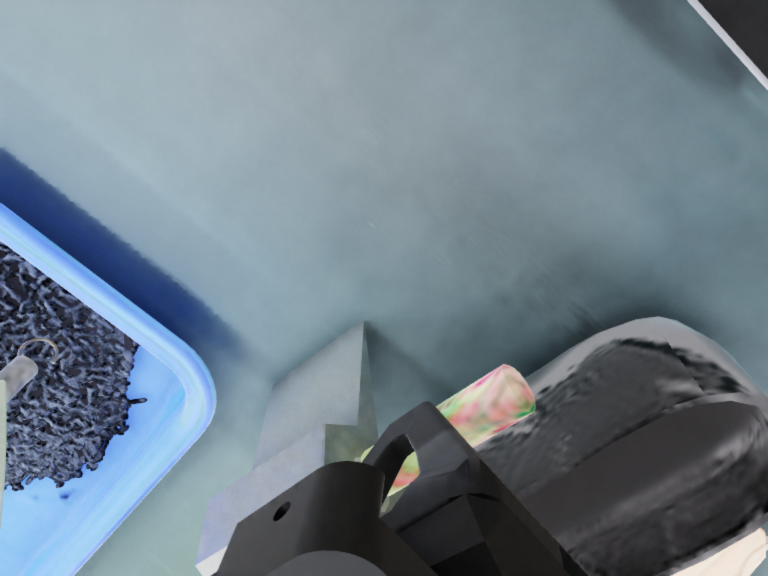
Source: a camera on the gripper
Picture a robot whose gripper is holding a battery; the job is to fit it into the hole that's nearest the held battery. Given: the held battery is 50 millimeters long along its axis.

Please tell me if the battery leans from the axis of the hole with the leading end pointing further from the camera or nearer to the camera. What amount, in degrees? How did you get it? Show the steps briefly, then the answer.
If it were straight, the battery would be seen about 59° from end-on
It's seen about 59° from end-on
Its back end leans 59 - 59 = 0°
So: 0°
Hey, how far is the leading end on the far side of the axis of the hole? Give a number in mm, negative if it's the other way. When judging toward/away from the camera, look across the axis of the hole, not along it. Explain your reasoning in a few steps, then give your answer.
Leading end at [374, 474], hole at [370, 484]
Gap along the axis ≈ 1.1 mm
Pushed straight in, it lands at [371, 476]
Its miss has a component of 4.8 px further from the camera
Scale that way ≈ 1.89 px/mm
Offset = 4.8 / 1.89 = 2.5 mm
So: 2.5
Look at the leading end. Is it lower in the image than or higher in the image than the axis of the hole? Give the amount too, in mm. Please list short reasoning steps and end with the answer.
Leading end at [374, 474], hole at [370, 484]
Gap along the axis ≈ 1.1 mm
Pushed straight in, it lands at [371, 476]
Its miss has a component of 6.0 px toward the top of the picture
Scale that way ≈ 3.7 px/mm
Offset = 6.0 / 3.7 = 1.6 mm
So: Higher, 1.6 mm
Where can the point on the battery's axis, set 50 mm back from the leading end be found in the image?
[522, 385]
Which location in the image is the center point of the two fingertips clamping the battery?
[428, 434]
